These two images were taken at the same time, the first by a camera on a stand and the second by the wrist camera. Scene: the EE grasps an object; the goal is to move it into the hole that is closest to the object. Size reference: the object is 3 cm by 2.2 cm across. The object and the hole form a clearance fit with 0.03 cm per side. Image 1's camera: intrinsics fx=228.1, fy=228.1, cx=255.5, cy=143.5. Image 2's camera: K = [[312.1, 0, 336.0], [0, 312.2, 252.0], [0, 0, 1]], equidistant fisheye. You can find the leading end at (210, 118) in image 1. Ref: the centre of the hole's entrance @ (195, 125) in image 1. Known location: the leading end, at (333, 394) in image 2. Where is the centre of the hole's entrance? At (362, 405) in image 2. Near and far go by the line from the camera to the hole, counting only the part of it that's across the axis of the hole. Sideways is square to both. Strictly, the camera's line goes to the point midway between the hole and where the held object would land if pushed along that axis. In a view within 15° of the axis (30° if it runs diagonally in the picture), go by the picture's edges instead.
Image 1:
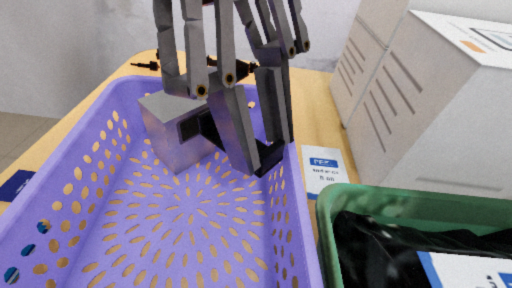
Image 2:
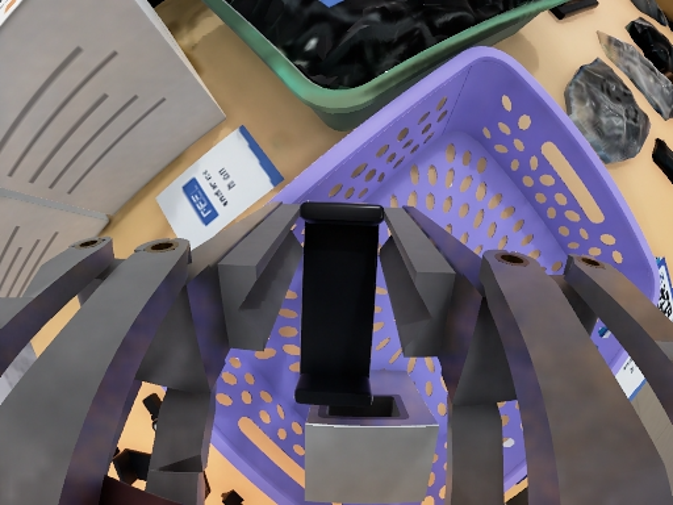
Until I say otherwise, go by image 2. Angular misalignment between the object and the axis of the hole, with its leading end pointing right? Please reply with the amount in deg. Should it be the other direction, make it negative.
-1
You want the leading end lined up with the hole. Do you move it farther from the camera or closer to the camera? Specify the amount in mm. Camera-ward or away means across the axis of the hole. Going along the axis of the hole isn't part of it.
7.4 mm farther
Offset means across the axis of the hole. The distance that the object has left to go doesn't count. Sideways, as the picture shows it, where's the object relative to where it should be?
Too far left
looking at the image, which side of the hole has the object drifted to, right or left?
left
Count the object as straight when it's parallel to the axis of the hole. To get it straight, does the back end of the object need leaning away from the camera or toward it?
Away from the camera
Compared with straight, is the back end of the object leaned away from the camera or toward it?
Toward the camera
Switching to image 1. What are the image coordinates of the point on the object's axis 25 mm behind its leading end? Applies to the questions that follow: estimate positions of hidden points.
(229, 130)
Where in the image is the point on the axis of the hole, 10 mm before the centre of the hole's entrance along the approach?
(201, 131)
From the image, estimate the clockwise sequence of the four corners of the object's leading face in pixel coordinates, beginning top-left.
(196, 115), (222, 102), (223, 120), (199, 134)
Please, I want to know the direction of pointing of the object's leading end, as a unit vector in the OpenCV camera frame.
[-0.73, -0.48, 0.48]
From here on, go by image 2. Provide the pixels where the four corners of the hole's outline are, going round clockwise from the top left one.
(328, 394), (393, 396), (401, 417), (325, 415)
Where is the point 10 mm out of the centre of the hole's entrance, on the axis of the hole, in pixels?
(364, 385)
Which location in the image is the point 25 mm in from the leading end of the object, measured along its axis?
(336, 338)
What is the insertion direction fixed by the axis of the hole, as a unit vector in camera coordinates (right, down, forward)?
[-0.04, 1.00, -0.05]
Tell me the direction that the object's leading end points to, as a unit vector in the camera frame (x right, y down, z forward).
[-0.05, 1.00, 0.03]
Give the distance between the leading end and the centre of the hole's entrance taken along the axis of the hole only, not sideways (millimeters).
7.7
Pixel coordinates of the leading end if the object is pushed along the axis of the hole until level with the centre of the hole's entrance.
(332, 411)
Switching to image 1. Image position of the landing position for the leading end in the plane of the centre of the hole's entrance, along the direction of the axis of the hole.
(205, 114)
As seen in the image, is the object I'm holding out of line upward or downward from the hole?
upward
